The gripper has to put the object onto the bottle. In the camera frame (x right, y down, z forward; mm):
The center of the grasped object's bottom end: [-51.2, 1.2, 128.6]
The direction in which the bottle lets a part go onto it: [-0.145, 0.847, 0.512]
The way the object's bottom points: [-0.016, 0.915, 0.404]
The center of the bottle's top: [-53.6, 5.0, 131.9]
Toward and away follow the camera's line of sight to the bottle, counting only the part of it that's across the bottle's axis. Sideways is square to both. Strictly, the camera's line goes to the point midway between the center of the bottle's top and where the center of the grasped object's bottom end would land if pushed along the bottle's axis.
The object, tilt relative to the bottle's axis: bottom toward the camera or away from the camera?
Toward
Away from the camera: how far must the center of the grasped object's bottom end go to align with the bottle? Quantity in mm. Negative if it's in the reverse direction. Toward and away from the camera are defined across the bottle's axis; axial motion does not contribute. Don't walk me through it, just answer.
1
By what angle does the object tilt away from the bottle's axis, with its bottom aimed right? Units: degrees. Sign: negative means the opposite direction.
4
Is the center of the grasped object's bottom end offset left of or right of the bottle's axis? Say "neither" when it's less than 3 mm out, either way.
neither
